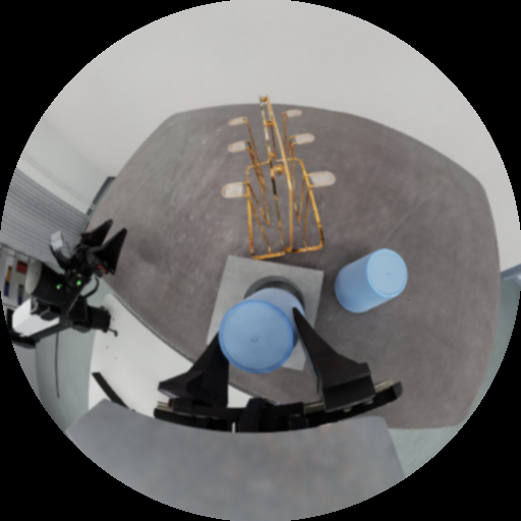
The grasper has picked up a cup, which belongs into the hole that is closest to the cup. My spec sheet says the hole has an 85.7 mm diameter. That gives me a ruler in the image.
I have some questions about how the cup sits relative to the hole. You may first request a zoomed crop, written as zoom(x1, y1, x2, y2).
zoom(190, 250, 350, 410)
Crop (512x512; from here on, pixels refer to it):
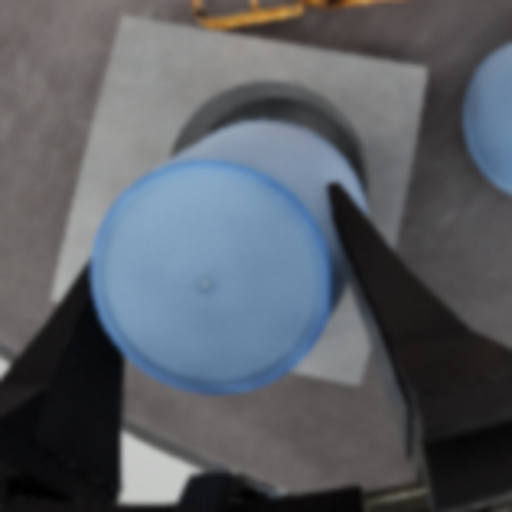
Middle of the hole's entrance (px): (265,180)
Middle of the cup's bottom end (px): (262,223)
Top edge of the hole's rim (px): (264,80)
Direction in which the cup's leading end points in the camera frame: [0.18, 0.20, 0.96]
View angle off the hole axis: 7 deg
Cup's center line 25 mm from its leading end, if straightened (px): (253,225)
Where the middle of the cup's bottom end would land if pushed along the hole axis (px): (264,222)
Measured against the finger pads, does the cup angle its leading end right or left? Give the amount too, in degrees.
0 deg
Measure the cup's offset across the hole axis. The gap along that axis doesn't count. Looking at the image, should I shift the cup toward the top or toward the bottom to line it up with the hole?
Shift it toward the top of the image.
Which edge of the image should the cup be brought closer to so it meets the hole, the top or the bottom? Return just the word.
top
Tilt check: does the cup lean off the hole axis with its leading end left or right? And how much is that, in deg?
0 deg
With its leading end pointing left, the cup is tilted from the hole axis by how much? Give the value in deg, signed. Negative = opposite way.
0
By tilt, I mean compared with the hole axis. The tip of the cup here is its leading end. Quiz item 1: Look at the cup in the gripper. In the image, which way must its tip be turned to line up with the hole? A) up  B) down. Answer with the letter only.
B
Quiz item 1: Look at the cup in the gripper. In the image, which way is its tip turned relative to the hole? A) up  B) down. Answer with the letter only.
A
